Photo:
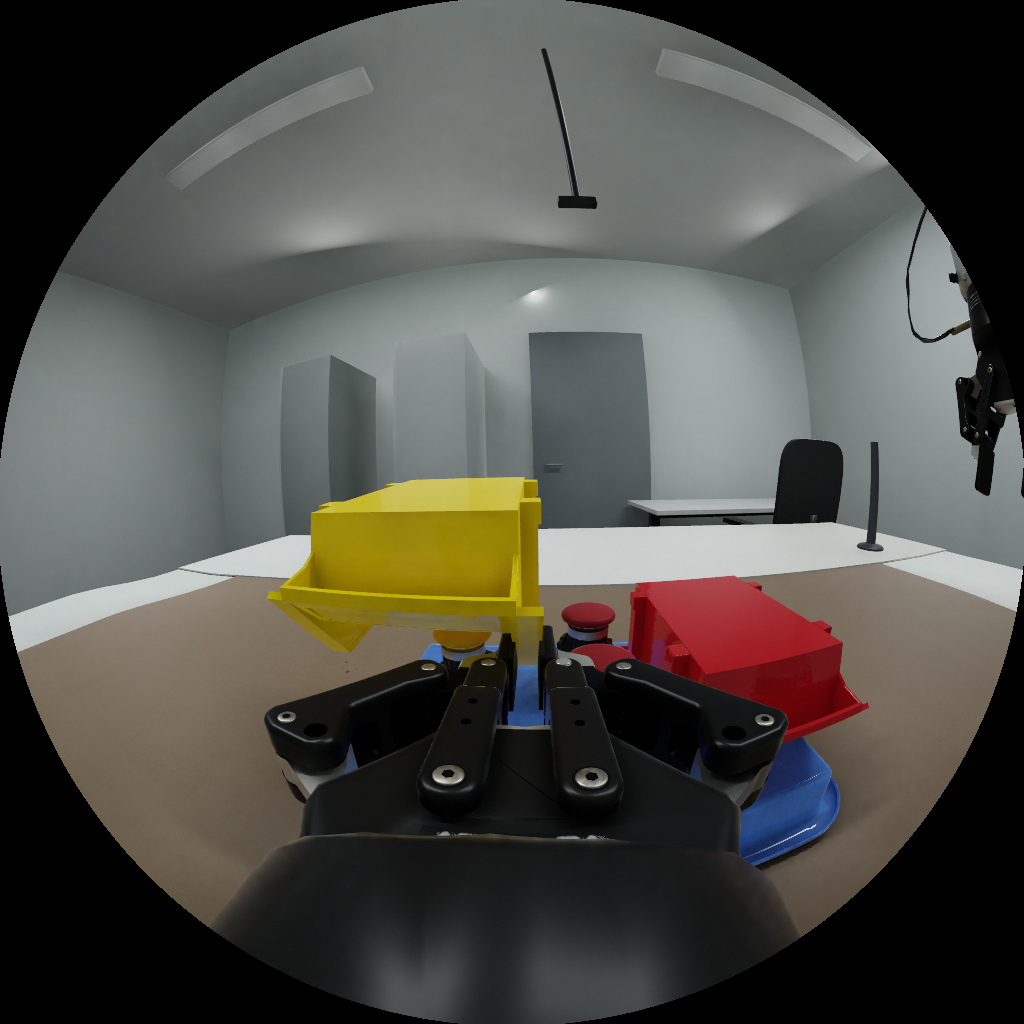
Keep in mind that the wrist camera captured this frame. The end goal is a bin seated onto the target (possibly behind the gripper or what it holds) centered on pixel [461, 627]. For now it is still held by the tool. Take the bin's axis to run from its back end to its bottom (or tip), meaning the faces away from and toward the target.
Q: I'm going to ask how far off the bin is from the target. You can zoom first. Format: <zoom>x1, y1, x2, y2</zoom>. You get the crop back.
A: <zoom>260, 380, 590, 710</zoom>
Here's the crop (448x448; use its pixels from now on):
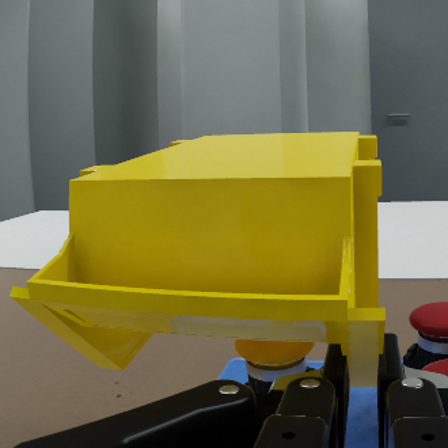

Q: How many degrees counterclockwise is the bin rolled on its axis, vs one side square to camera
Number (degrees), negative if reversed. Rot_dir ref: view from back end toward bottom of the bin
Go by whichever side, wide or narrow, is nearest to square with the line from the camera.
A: -14

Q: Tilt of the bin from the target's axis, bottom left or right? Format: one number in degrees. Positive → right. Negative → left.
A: 0

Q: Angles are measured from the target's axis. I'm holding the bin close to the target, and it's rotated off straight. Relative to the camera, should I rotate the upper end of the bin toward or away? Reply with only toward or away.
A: away

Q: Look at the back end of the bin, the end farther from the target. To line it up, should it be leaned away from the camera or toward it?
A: Away

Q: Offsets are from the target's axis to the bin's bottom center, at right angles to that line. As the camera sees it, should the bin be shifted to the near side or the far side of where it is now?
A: the near side
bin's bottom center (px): (265,302)
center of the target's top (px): (273,335)
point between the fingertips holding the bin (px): (363,363)
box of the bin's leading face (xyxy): [98, 253, 380, 389]
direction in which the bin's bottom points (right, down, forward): [0.02, 0.98, 0.19]

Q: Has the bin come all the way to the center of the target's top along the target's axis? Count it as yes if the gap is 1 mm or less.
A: no
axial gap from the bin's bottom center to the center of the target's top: 14.9 mm
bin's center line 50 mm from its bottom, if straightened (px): (258,202)
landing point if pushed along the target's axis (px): (267,329)
